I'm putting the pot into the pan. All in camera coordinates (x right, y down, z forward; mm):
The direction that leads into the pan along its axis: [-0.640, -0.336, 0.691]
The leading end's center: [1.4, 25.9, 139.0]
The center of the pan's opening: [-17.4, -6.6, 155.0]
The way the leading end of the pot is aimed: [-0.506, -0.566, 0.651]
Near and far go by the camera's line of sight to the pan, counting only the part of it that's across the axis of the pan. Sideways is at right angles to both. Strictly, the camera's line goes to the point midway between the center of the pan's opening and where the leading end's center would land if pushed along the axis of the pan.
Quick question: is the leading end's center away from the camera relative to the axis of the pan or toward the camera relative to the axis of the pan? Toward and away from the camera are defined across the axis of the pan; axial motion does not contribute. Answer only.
away
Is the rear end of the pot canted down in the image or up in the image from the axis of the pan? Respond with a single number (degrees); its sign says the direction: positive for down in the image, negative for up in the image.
15
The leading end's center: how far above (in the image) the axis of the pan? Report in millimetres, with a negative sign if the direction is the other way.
-19
